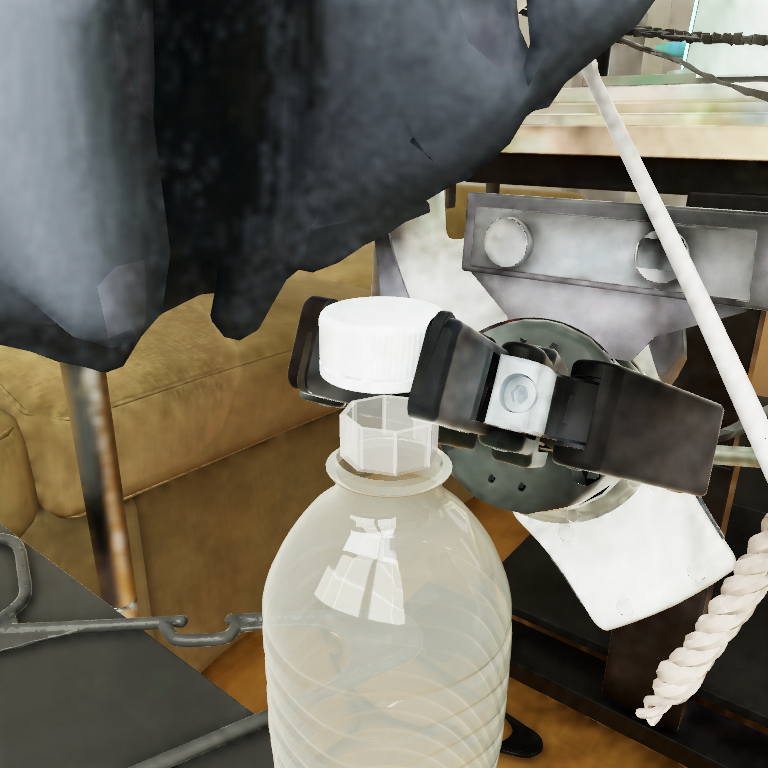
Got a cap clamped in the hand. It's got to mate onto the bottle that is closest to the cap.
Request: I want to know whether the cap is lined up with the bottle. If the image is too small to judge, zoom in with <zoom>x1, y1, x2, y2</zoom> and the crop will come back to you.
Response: <zoom>240, 270, 440, 470</zoom>
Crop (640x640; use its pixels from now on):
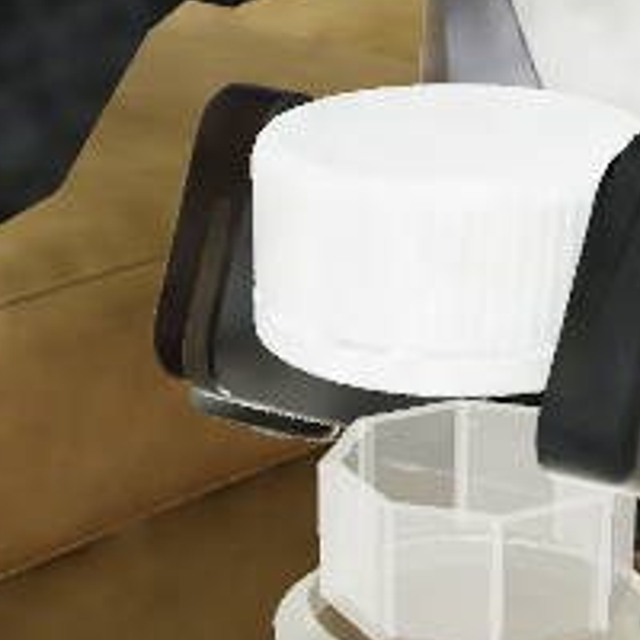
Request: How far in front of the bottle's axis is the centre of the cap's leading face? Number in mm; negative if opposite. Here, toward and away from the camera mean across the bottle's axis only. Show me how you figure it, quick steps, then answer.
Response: Bottom at (459, 322), bottle at (479, 456)
Gap along the axis ≈ 10.8 mm
Pushed straight on, it lands at (457, 463)
Its miss has a component of 6.6 px toward the viewer
Scale that way ≈ 5.33 px/mm
Offset = 6.6 / 5.33 = 1.2 mm
So: 1.2
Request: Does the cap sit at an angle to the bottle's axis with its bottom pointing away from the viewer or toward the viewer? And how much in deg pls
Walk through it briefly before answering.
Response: If it were straight, the cap would be seen about 71° from end-on
It's seen about 70° from end-on
Its top leans 71 - 70 = 1° toward the viewer, so its bottom points away from the viewer
So: away, 1 degree
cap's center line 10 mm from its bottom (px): (460, 186)
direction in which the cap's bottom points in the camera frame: [-0.01, 0.93, 0.36]
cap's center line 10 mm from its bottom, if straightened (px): (461, 186)
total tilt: 1 degree
